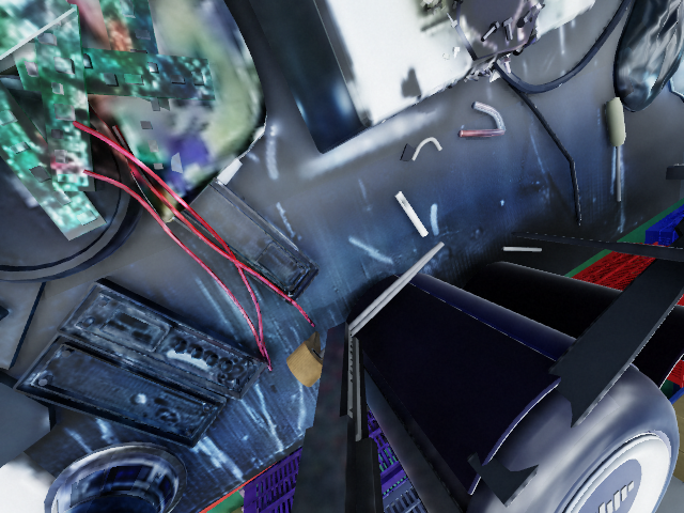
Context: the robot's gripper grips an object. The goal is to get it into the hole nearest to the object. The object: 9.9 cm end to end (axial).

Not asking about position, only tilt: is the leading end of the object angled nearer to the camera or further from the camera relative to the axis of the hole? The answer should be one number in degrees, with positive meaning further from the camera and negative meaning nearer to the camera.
+4

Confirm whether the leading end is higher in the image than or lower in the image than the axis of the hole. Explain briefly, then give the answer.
Leading end at (322, 357), hole at (316, 354)
Gap along the axis ≈ 1.4 mm
Pushed straight in, it lands at (320, 359)
Its miss has a component of 6.0 px toward the bottom of the picture
Scale that way ≈ 1.72 px/mm
Offset = 6.0 / 1.72 = 3.5 mm
Final answer: lower

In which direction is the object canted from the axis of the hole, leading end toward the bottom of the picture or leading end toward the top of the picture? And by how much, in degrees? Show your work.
Leading end at (322, 357)
50 mm back along its center line: (383, 299)
If it were straight, that would be at (381, 298)
The difference has a component of 1.5 px toward the bottom of the picture
At about 1.7 px/mm, that's 1.5 / 1.7 = 0.9 mm
Its back end leans asin(0.9 / 50) = 1° that way, so its leading end points toward the top of the picture
Final answer: up, 1 degree

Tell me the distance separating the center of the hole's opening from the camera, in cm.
16.4 cm

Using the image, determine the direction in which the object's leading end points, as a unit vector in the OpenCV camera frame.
[-0.73, 0.69, -0.02]

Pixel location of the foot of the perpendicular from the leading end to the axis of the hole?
(318, 352)
